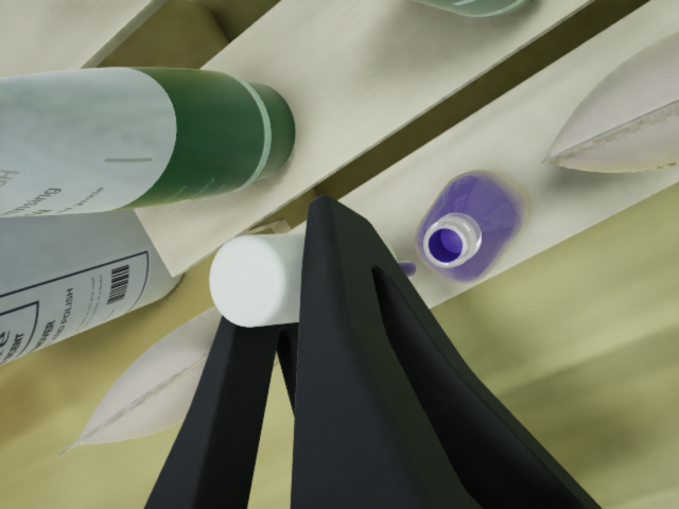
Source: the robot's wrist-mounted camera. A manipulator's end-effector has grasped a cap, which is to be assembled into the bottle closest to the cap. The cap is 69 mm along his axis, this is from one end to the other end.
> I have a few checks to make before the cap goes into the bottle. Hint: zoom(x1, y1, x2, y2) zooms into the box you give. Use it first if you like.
zoom(380, 190, 500, 310)
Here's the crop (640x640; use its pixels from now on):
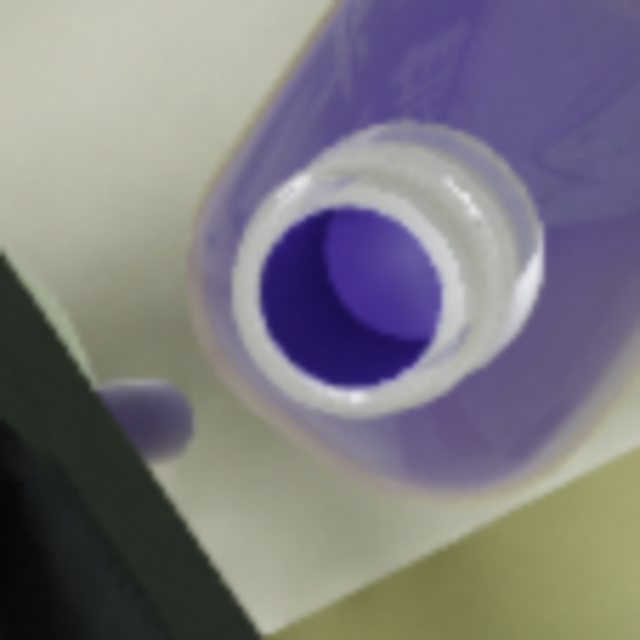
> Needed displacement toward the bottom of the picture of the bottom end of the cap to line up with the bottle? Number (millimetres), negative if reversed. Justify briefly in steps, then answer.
Leading end at (164, 422), bottle at (349, 298)
Gap along the axis ≈ 17.6 mm
Pushed straight in, it lands at (270, 345)
Its miss has a component of 53.7 px toward the bottom of the picture
Scale that way ≈ 20.01 px/mm
Offset = 53.7 / 20.01 = 2.7 mm
Final answer: -2.7
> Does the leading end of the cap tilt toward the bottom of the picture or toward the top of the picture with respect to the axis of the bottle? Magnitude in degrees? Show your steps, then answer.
Leading end at (164, 422)
10 mm back along its center line: (77, 429)
If it were straight, that would be at (95, 473)
The difference has a component of 41.5 px toward the top of the picture
At about 22.85 px/mm, that's 41.5 / 22.85 = 1.8 mm
Its tail end leans asin(1.8 / 10) = 10° that way, so its leading end points toward the bottom of the picture
Final answer: Down, 10°
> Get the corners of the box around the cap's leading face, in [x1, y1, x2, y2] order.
[124, 379, 206, 466]
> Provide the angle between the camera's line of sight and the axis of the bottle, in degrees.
18°
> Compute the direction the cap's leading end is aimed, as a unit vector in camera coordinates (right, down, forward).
[0.46, -0.01, 0.89]
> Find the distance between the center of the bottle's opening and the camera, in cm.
18.2 cm
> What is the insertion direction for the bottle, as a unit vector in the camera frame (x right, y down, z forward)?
[0.39, -0.20, 0.90]
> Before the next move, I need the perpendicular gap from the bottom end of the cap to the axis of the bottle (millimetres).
4.7 mm
